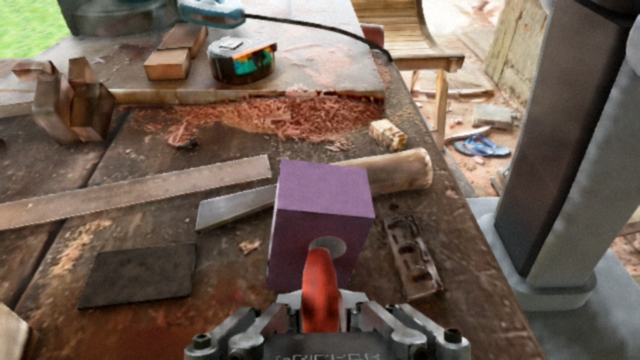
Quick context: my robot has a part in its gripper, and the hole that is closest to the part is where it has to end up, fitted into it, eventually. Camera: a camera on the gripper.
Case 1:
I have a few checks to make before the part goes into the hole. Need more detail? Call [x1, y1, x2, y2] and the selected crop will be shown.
[260, 190, 410, 340]
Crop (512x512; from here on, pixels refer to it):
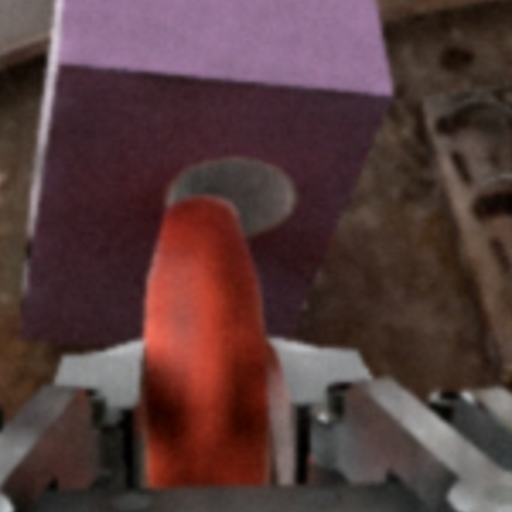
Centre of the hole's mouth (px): [230, 200]
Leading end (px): [200, 213]
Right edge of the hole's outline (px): [293, 197]
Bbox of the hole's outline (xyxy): [167, 160, 293, 236]
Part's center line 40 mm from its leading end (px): [207, 418]
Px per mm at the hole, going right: 5.1
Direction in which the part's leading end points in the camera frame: [-0.03, -0.76, 0.65]
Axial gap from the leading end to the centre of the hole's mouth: 2.8 mm
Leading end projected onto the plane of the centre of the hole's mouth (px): [200, 201]

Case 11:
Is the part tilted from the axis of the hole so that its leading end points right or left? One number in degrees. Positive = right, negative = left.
0

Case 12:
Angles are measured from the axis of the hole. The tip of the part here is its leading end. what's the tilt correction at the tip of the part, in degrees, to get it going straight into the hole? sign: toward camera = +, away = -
-7°

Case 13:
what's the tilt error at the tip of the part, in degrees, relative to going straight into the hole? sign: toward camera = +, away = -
+7°
